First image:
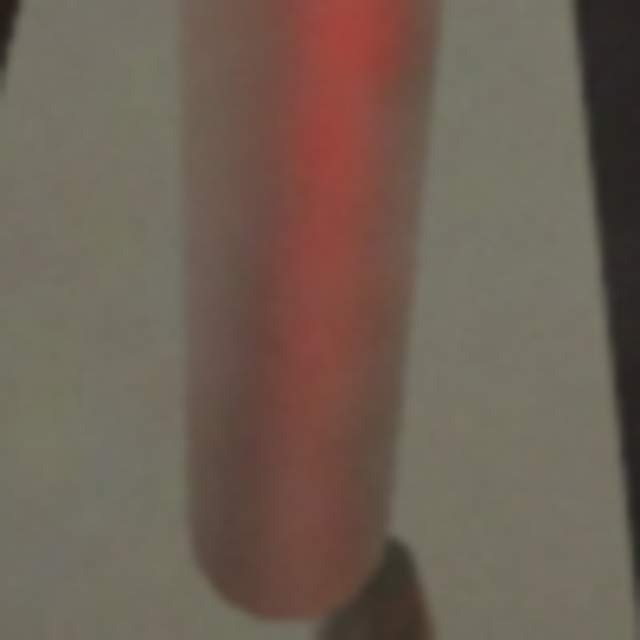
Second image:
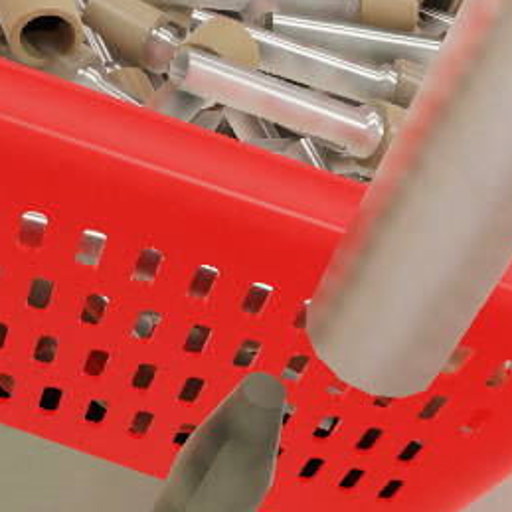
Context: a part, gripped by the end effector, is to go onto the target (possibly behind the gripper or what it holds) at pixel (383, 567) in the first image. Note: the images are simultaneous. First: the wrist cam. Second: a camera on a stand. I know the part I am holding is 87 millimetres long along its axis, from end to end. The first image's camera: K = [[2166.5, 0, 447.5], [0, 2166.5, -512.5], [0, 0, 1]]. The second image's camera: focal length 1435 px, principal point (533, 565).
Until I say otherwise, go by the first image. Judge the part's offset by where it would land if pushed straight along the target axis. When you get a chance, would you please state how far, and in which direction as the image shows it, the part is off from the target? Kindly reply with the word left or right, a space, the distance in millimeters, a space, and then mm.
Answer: left 6.0 mm

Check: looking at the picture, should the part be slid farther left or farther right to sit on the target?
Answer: Farther right

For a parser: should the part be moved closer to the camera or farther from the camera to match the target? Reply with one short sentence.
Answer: It should be moved farther from the camera.

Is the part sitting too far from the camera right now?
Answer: No

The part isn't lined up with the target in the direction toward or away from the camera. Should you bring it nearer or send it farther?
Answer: Farther
